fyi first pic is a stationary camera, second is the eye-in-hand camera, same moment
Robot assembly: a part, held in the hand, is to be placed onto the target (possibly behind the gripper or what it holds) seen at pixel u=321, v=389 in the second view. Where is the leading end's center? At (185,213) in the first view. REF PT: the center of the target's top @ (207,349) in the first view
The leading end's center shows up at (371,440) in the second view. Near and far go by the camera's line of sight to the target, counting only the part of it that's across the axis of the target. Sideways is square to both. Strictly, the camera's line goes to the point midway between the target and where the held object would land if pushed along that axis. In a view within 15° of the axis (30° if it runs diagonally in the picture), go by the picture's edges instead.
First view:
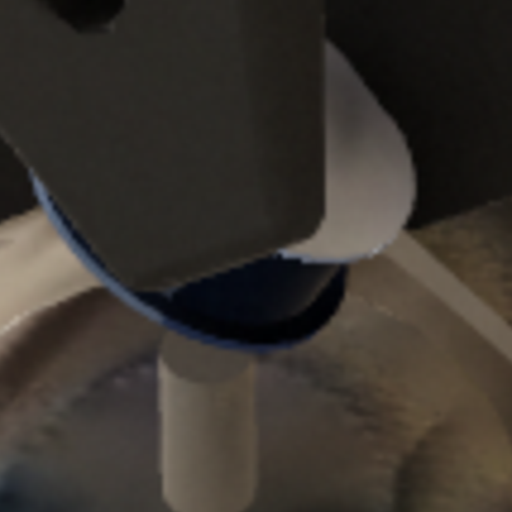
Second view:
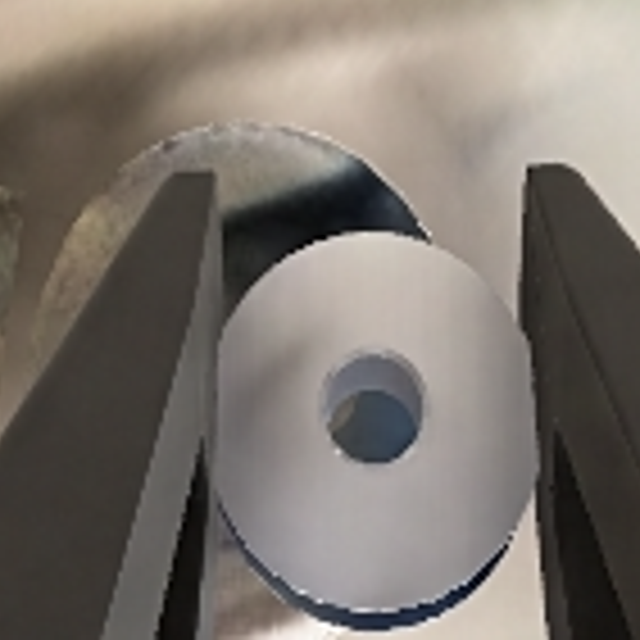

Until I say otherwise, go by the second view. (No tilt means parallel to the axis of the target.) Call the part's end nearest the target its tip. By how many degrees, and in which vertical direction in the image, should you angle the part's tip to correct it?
12° up

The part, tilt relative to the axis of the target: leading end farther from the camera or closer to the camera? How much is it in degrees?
farther, 28°

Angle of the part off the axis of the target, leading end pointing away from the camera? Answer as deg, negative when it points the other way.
28
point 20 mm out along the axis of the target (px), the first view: (204,111)
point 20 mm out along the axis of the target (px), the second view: (457,411)
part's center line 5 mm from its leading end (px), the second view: (372,422)
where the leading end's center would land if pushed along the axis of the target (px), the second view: (314,428)
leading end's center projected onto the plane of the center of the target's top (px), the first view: (187,322)

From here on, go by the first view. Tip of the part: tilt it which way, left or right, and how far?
30° to the right

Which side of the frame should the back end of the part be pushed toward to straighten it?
Left

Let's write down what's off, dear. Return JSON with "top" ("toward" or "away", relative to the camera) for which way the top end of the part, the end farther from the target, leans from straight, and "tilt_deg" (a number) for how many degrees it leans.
{"top": "away", "tilt_deg": 3}
